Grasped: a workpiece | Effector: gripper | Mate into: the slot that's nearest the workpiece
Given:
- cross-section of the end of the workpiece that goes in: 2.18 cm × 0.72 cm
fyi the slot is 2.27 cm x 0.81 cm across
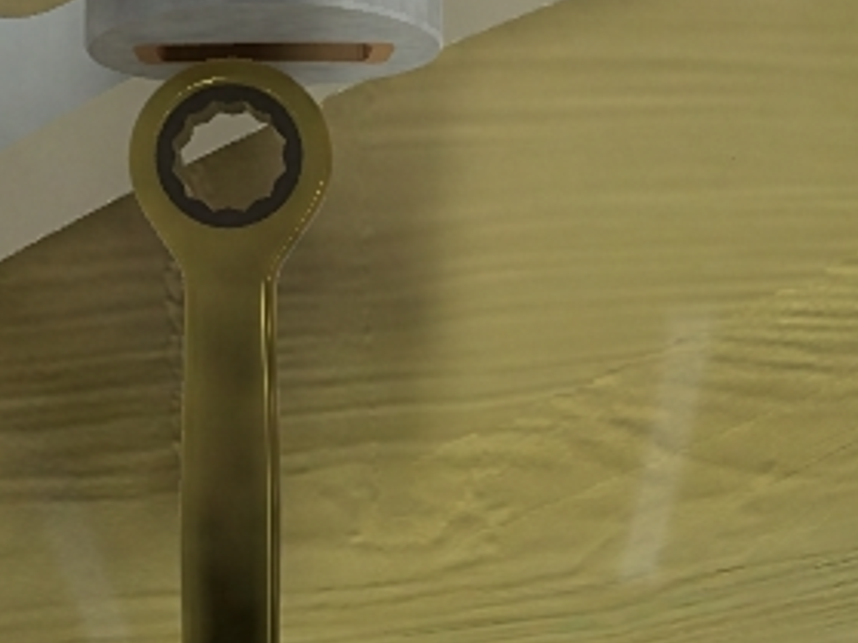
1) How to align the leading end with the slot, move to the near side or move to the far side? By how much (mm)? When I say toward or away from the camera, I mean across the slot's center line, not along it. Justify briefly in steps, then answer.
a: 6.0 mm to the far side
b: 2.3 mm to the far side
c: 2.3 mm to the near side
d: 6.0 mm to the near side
Leading end at (231, 62), slot at (264, 52)
Gap along the axis ≈ 0.6 mm
Pushed straight in, it lands at (231, 57)
Its miss has a component of 4.9 px to the far side
Scale that way ≈ 2.13 px/mm
Offset = 4.9 / 2.13 = 2.3 mm
Final answer: c
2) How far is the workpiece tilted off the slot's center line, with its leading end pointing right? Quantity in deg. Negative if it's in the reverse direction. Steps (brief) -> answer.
Leading end at (231, 62)
50 mm back along its center line: (230, 515)
If it were straight, that would be at (234, 513)
The difference has a component of 4.4 px left
At about 8.93 px/mm, that's 4.4 / 8.93 = 0.5 mm
Its rear end leans asin(0.5 / 50) = 1° that way, so its leading end points right
Final answer: 1
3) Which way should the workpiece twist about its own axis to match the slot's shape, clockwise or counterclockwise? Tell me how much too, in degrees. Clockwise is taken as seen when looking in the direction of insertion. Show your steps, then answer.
Across its leading end, its midline runs from (181, 63) to (282, 62)
Matched to the slot, that would run from (180, 63) to (282, 62)
So it's rolled about 2° counterclockwise
Final answer: Clockwise, 2°
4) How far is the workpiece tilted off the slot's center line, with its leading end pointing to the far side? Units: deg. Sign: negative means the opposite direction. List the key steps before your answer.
If it were straight, the workpiece would be seen about 77° from end-on
It's seen about 76° from end-on
Its rear end leans 77 - 76 = 1° to the near side, so its leading end points to the far side
Final answer: 1
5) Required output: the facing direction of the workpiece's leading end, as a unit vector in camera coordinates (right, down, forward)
[0.00, -0.99, -0.16]
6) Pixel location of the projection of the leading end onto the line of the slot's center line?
(264, 57)
